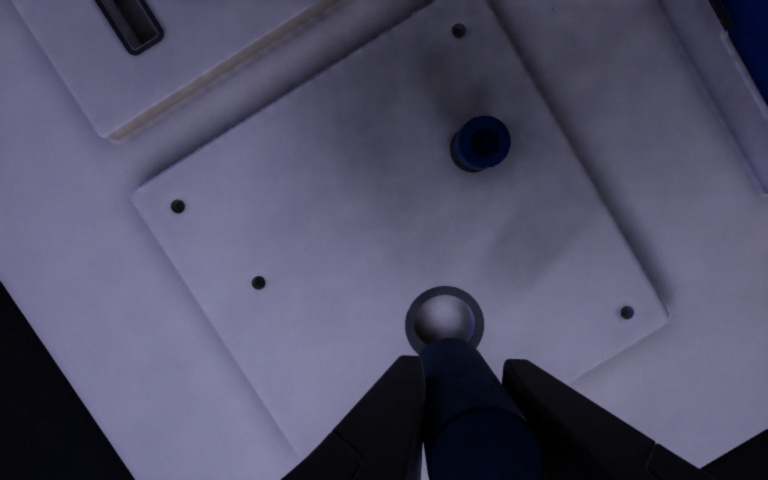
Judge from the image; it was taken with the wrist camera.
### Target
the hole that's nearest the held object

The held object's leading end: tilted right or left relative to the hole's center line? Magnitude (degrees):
Right, 1°

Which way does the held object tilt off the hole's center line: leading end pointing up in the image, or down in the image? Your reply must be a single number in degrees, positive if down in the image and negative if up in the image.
3

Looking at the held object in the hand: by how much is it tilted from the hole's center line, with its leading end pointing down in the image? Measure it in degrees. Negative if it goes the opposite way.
3

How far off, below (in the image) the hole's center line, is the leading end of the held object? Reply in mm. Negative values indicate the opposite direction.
3.5

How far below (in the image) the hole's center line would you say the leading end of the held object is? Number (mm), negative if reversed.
3.5

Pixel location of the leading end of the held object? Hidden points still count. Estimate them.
(449, 373)

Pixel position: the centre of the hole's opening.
(444, 325)

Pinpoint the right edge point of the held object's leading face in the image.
(486, 373)

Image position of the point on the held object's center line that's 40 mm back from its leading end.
(476, 440)

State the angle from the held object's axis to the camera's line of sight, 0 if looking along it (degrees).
15°

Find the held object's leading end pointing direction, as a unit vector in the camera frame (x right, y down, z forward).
[0.01, -0.02, 1.00]

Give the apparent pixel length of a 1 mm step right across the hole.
3.6

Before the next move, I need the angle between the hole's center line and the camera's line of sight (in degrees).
14°

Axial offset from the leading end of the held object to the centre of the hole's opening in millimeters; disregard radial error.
Can't tell exactly when looking along the axis: roughly 24 to 41 mm. A side view would help.

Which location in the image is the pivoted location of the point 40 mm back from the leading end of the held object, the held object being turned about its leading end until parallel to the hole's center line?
(483, 453)

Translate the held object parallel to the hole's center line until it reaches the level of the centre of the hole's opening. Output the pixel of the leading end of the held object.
(434, 337)

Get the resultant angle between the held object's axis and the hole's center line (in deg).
3°

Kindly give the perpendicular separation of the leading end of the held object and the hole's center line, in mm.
4.4 mm
